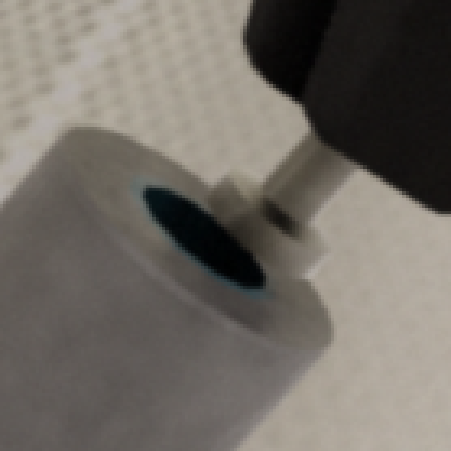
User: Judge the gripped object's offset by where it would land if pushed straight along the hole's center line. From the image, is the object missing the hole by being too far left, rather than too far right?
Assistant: No

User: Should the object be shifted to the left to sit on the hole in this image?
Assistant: Yes

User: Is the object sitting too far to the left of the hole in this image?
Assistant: No
